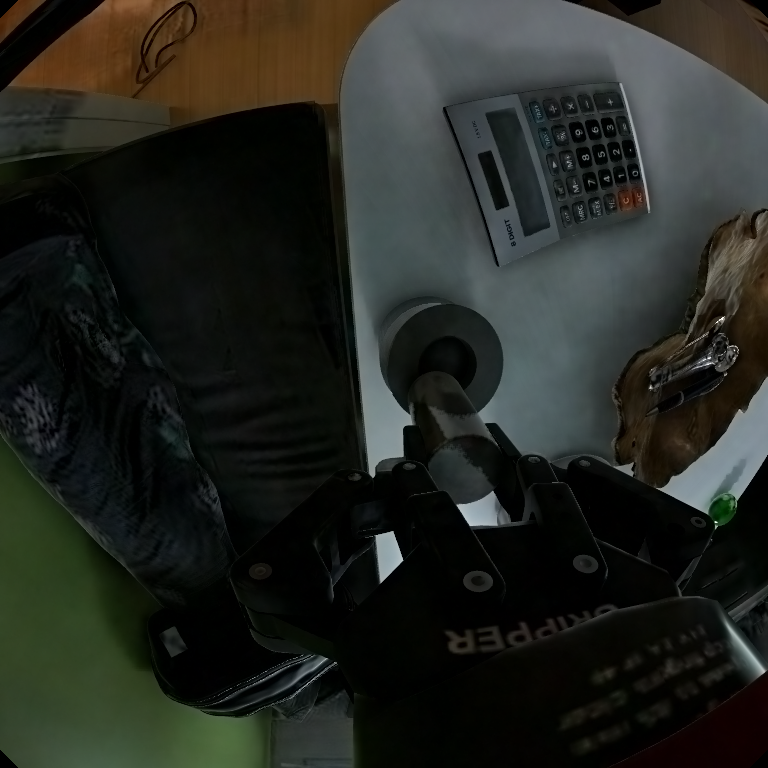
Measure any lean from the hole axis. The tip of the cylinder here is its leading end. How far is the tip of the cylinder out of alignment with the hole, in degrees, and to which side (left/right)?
7 degrees, right
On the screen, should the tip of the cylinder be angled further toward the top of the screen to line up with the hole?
No
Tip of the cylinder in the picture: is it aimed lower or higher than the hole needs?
higher
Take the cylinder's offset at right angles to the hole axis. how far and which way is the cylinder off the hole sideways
9.1 mm left
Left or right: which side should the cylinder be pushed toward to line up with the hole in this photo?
right
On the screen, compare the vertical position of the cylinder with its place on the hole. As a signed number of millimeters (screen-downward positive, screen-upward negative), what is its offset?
+17.0 mm
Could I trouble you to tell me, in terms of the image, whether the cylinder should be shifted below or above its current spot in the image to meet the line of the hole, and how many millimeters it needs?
Above, 17.0 mm
